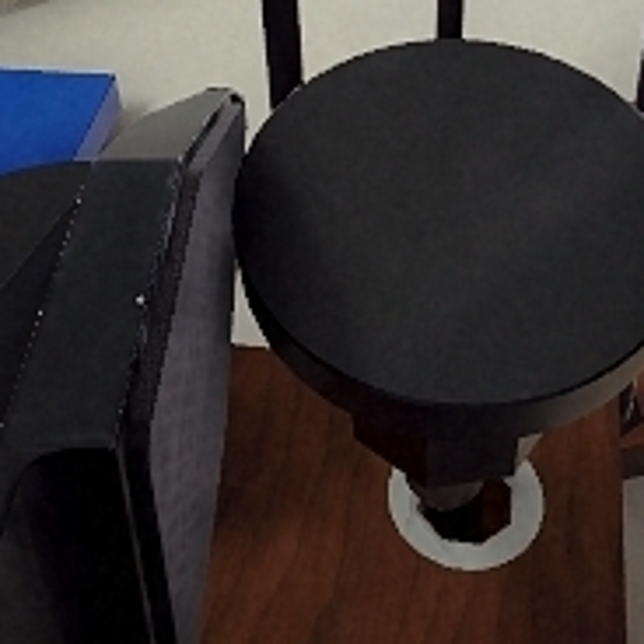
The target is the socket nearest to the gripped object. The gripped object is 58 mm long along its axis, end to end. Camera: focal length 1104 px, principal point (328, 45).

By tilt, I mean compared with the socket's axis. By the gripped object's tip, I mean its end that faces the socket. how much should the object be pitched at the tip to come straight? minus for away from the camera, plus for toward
+10°
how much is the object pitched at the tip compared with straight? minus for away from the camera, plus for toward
-10°
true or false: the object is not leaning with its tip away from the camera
false
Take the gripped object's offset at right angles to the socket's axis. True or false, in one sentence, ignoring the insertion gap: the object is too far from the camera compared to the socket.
False, it is not too far from the camera.
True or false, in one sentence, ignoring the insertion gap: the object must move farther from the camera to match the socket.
True, it must move farther from the camera.
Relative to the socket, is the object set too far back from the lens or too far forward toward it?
Too far forward toward the lens, 2.8 mm.
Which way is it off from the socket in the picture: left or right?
Left
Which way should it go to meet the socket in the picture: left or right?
Right
